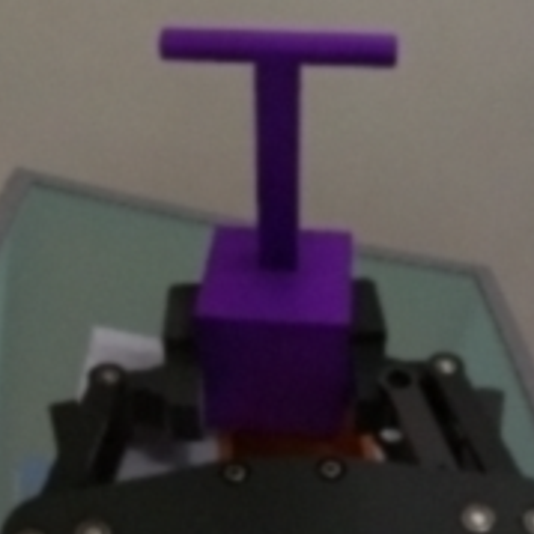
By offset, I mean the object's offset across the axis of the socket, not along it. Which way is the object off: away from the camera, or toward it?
away
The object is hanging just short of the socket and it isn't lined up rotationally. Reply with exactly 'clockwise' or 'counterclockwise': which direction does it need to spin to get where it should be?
counterclockwise
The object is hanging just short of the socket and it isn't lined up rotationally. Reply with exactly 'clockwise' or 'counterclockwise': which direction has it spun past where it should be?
clockwise
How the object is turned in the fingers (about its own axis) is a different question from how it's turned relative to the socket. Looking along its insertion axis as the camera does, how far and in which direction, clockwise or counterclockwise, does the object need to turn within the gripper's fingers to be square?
It needs to turn 8° counterclockwise in the fingers.
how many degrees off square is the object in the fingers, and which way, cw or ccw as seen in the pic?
8° cw
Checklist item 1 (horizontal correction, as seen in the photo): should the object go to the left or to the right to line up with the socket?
Right
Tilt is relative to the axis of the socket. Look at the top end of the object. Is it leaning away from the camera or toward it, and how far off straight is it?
Toward the camera, 10 degrees
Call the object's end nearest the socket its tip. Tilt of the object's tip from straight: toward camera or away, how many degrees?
Away, 10°
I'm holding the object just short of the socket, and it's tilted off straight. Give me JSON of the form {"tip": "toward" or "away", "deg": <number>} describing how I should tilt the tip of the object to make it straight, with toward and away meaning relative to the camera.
{"tip": "toward", "deg": 10}
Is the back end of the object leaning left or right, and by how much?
Left, 13°
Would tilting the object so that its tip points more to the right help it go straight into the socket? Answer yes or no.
no
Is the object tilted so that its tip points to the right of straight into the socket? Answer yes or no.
yes
